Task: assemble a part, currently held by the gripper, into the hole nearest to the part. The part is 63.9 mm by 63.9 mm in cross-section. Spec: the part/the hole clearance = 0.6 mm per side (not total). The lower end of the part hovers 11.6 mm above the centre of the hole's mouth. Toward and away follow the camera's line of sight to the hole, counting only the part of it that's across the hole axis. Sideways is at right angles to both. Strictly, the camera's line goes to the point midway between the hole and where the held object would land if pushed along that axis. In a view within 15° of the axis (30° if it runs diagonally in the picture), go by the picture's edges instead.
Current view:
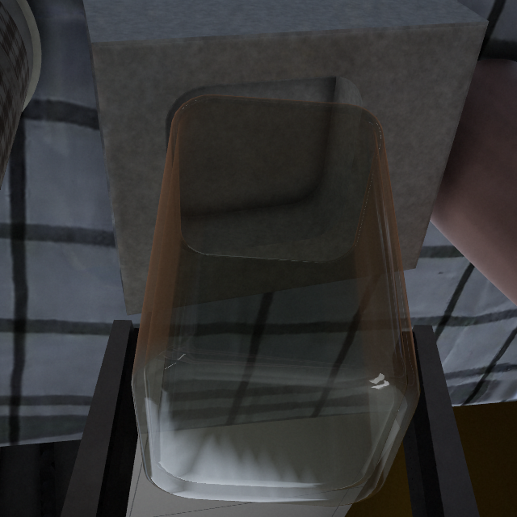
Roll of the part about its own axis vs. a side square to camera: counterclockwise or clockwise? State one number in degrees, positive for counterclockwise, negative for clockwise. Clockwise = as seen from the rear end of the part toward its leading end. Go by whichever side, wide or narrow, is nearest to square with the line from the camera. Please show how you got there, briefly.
Across its leading end, its midline runs from (173, 182) to (370, 194)
Square to the camera, that would run from (173, 188) to (371, 188)
So it's rolled about 4° clockwise
=> -4
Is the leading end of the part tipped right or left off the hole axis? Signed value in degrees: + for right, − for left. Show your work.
Leading end at (272, 188)
50 mm back along its center line: (271, 301)
If it were straight, that would be at (327, 293)
The difference has a component of 53.2 px left
At about 3.82 px/mm, that's 53.2 / 3.82 = 13.9 mm
Its rear end leans asin(13.9 / 50) = 16° that way, so its leading end points right
=> 16
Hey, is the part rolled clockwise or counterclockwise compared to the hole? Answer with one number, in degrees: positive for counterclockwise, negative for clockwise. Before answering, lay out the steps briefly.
Across its leading end, its midline runs from (173, 182) to (370, 194)
Matched to the hole, that would run from (173, 182) to (370, 194)
So it's rolled about 0°
=> 0
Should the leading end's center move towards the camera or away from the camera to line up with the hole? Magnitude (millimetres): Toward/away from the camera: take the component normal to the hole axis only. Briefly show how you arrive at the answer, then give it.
Leading end at (272, 188), hole at (264, 171)
Gap along the axis ≈ 11.6 mm
Pushed straight in, it lands at (262, 169)
Its miss has a component of 3.0 px towards the camera
Scale that way ≈ 2.4 px/mm
Offset = 3.0 / 2.4 = 1.2 mm
=> 1.2 mm away
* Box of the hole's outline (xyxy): [162, 73, 368, 258]
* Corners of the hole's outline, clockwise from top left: (162, 88), (368, 73), (339, 234), (172, 258)
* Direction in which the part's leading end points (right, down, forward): [0.02, -0.68, 0.74]
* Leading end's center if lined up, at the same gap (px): (274, 190)
